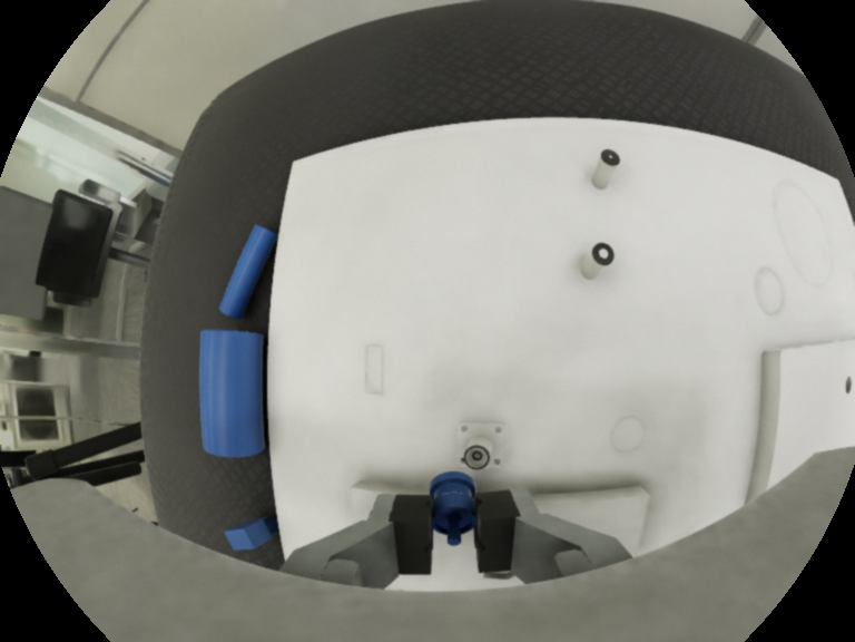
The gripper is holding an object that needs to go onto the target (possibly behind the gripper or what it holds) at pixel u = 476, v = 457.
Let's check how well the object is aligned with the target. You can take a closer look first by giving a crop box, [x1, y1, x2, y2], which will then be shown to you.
[380, 400, 550, 570]
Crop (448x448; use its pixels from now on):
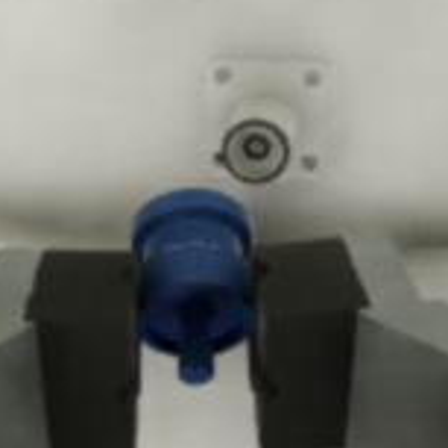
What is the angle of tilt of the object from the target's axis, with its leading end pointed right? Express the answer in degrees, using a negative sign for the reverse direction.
-18
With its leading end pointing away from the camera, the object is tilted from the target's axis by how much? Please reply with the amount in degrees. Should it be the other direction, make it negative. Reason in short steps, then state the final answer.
Leading end at (191, 229)
20 mm back along its center line: (196, 360)
If it were straight, that would be at (154, 305)
The difference has a component of 46.2 px away from the camera
At about 8.21 px/mm, that's 46.2 / 8.21 = 5.6 mm
Its rear end leans asin(5.6 / 20) = 16° that way, so its leading end points towards the camera
=> -16
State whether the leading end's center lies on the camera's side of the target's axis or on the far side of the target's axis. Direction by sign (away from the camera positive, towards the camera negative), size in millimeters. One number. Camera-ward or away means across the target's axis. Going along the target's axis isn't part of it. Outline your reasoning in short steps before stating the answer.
Leading end at (191, 229), target at (255, 152)
Gap along the axis ≈ 4.6 mm
Pushed straight on, it lands at (198, 215)
Its miss has a component of 78.7 px away from the camera
Scale that way ≈ 7.47 px/mm
Offset = 78.7 / 7.47 = 10.5 mm
=> 10.5
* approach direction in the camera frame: [0.25, 0.12, 0.96]
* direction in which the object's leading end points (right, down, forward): [0.04, -0.24, 0.97]
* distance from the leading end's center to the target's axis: 11.1 mm
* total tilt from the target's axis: 25°
